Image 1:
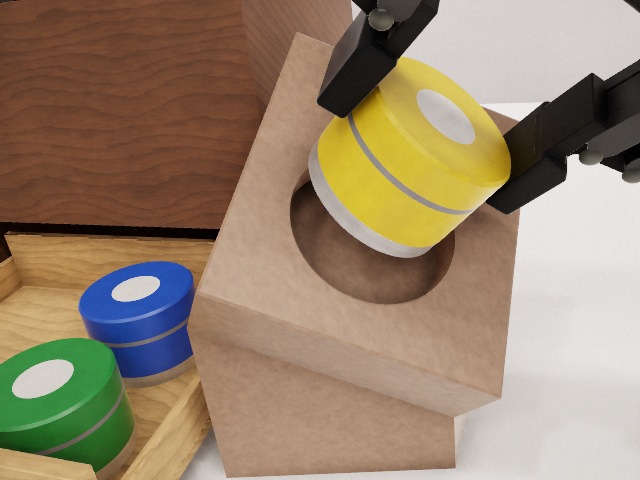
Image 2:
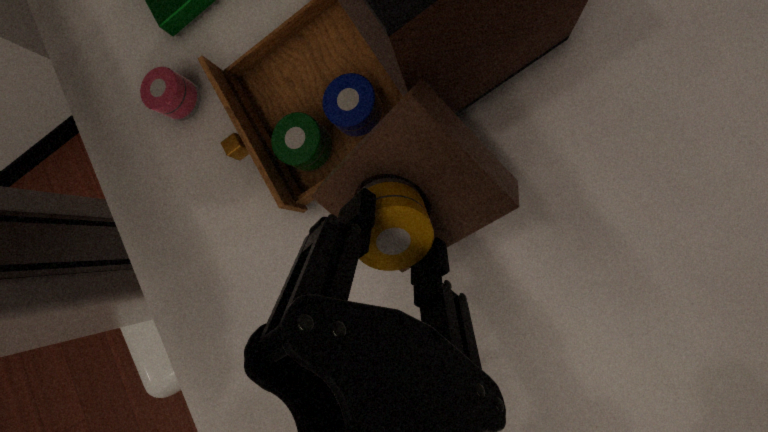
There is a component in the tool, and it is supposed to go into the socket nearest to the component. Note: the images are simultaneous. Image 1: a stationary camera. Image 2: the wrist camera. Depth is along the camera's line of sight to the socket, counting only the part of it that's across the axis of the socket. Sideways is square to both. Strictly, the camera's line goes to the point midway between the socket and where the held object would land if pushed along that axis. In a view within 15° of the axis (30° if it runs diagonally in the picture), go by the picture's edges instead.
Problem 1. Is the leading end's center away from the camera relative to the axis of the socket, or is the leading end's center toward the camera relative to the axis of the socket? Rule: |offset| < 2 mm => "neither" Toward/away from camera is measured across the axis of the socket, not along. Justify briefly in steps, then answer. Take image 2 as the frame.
Image 2: leading end at (387, 209), socket at (391, 208)
Image 1: leading end at (374, 194), socket at (374, 221)
Let g be the gap along the axis, d the offset away from image 2's camera, and s the offset to the right in image 2
s ≈ -1.8 mm
In image 2 it looks 1.3 mm out along the axis: 0.64 g + 0.77 d + 0.01 s = 1.3
In image 1 it looks 5.3 mm out along the axis: 0.57 g - 0.6 d + 0.56 s = 5.3
Solving: g = 6.9 mm, d = -4.0 mm
Final answer: Toward
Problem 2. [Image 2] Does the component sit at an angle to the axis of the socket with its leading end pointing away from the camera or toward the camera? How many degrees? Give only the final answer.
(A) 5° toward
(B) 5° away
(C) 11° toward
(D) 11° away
D
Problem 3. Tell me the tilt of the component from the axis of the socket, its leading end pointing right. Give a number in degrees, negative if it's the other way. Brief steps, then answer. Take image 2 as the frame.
Leading end at (387, 209)
20 mm back along its center line: (391, 232)
If it were straight, that would be at (376, 234)
The difference has a component of 13.2 px right
At about 2.09 px/mm, that's 13.2 / 2.09 = 6.3 mm
Its back end leans asin(6.3 / 20) = 18° that way, so its leading end points left
Final answer: -18
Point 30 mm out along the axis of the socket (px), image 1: (423, 156)
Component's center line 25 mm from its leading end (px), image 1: (440, 122)
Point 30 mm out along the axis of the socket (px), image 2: (376, 245)
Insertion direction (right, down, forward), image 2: [0.27, -0.61, 0.75]
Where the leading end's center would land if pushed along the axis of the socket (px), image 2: (390, 201)
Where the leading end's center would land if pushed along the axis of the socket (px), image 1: (365, 207)
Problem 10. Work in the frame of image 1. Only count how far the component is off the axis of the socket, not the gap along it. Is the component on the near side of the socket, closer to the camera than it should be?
No
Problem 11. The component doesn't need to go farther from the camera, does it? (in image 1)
No, it doesn't.
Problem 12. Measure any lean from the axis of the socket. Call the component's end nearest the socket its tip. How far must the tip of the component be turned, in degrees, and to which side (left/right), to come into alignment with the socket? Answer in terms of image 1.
7 degrees, right
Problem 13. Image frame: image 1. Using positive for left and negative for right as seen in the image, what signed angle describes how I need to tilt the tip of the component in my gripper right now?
-7°
